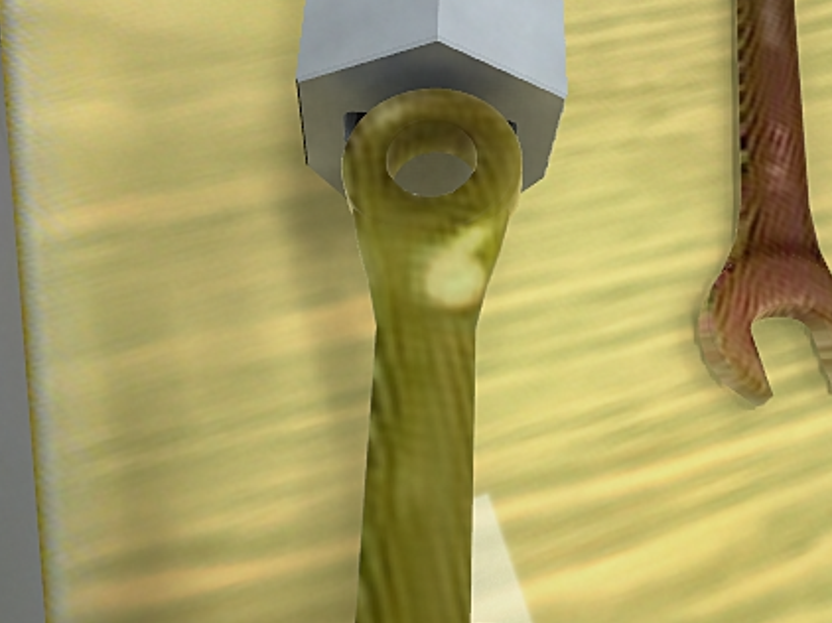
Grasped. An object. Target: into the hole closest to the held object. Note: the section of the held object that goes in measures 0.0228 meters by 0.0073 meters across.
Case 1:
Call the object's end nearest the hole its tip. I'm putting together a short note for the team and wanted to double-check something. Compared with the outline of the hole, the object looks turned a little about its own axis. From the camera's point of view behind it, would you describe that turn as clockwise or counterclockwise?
Counterclockwise
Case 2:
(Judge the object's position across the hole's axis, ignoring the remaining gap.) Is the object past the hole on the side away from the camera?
No
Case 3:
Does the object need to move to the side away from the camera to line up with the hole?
Yes
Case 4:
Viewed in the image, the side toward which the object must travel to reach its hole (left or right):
Left
